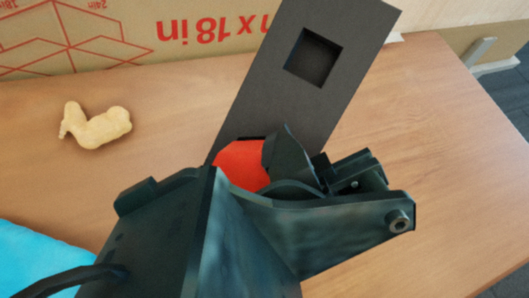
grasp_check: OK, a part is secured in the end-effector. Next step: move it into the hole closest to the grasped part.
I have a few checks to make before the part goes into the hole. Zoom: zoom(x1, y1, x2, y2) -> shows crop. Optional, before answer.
zoom(180, 100, 300, 220)
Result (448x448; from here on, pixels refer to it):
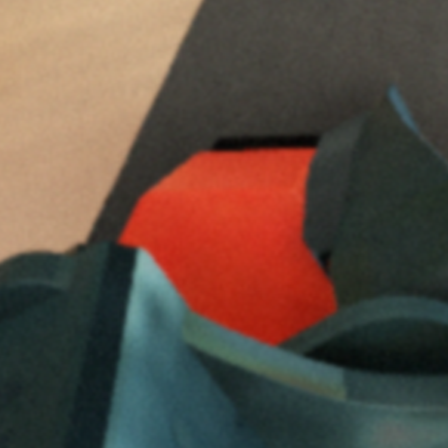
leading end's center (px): [268, 258]
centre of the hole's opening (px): [284, 239]
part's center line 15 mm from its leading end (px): [249, 290]
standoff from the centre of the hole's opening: 11.3 mm
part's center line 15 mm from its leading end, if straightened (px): [243, 285]
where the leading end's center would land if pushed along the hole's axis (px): [284, 240]
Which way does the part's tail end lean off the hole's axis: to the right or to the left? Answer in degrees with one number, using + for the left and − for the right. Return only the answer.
-3
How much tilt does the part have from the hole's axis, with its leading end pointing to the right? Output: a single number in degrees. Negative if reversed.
-3
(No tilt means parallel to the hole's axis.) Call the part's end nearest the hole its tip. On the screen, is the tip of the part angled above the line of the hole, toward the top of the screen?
Yes
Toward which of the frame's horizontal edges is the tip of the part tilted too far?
Toward the top edge
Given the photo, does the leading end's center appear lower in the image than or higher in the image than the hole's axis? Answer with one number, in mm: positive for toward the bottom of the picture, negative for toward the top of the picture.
0.1
